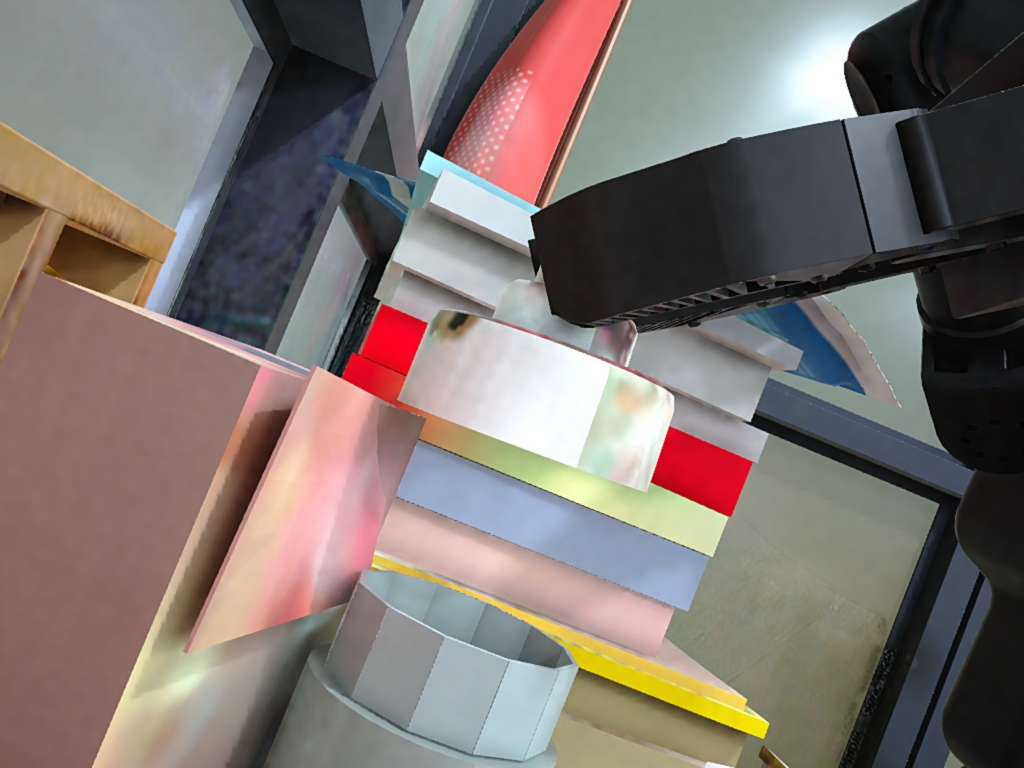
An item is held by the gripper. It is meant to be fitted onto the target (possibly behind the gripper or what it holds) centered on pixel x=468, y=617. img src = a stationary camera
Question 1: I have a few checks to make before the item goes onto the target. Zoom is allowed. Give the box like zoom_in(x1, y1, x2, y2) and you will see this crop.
zoom_in(260, 278, 750, 768)
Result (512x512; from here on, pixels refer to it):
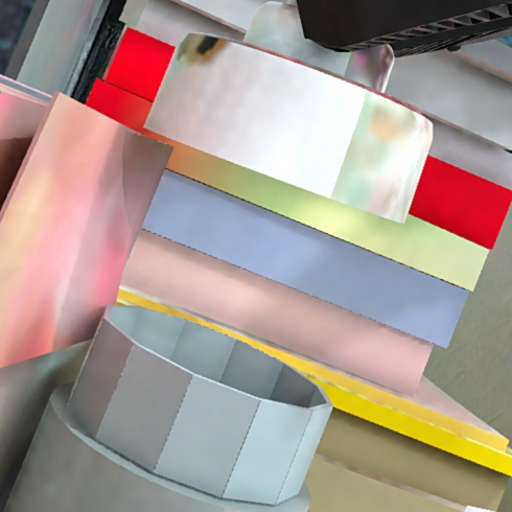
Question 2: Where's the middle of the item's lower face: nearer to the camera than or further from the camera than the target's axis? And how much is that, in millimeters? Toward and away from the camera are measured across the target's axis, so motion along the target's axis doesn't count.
1 mm nearer
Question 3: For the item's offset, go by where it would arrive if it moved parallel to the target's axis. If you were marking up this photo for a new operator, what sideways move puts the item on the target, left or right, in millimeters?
Right, 4 mm
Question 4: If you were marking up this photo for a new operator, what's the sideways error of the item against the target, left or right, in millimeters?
Left, 4 mm
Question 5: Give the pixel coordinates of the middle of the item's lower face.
(273, 175)
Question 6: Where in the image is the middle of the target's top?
(217, 354)
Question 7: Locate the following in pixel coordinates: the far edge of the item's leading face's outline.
(275, 173)
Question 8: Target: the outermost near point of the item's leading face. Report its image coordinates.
(271, 176)
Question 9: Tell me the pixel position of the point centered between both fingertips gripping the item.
(292, 6)
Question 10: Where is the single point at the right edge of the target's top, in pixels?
(332, 402)
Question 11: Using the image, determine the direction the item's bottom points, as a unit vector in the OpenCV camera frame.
[-0.35, 0.94, -0.04]
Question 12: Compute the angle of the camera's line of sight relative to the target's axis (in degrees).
79
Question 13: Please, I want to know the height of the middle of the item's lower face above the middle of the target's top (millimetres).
41
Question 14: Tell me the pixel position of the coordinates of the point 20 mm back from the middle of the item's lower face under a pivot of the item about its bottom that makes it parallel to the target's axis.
(307, 92)
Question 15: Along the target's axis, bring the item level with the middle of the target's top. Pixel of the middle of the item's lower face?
(202, 348)
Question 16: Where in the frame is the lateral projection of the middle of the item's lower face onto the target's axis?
(288, 181)
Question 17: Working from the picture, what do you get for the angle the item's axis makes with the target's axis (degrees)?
2
